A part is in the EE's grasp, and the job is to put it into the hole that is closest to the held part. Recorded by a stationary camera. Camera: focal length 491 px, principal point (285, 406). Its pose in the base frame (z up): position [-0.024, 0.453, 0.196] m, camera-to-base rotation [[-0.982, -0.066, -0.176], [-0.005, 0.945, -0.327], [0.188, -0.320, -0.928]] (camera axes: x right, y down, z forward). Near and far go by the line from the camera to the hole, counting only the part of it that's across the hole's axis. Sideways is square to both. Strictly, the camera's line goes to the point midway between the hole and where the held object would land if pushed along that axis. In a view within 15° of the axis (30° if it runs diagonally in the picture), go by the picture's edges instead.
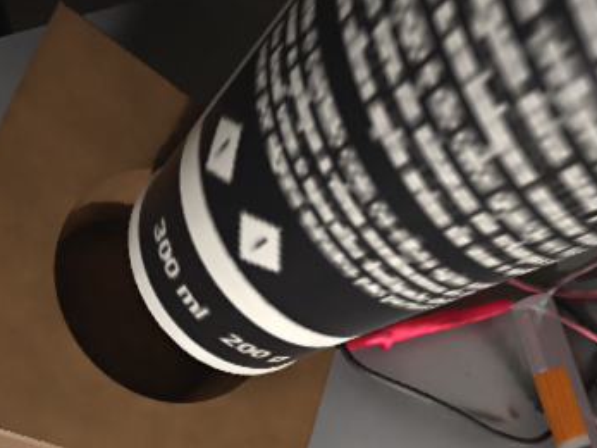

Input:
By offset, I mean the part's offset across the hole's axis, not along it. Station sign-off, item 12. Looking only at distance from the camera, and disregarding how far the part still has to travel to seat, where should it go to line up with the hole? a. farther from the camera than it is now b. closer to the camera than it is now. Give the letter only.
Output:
b
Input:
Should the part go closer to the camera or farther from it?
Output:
Closer
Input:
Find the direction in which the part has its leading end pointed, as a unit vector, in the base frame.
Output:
[0.45, -0.10, -0.89]
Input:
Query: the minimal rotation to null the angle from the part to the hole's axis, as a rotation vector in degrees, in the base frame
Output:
[-7, 3, -4]
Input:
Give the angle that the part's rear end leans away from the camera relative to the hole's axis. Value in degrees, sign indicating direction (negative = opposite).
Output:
8
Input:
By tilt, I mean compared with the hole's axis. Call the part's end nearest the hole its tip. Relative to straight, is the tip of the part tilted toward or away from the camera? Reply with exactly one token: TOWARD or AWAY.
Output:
TOWARD
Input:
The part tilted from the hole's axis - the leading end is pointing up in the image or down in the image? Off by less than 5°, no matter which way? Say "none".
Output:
none
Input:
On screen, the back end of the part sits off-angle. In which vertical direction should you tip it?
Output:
Down
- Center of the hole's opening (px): (181, 287)
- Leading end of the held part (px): (235, 268)
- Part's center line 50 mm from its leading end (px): (393, 153)
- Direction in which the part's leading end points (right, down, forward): [-0.60, 0.16, 0.78]
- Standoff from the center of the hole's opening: 4 mm
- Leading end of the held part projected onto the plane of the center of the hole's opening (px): (227, 273)
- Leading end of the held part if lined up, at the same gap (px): (187, 283)
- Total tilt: 9°
